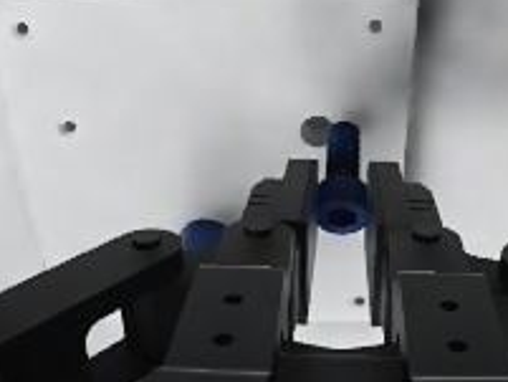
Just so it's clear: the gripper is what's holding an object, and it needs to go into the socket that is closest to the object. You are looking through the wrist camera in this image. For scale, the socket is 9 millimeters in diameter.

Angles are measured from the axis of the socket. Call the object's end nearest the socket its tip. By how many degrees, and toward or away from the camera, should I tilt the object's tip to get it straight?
15 degrees, away from the camera.
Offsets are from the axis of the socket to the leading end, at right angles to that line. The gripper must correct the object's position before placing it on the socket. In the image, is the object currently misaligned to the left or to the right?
To the right
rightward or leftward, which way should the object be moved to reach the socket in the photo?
leftward
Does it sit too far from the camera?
No.
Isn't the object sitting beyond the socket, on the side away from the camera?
No
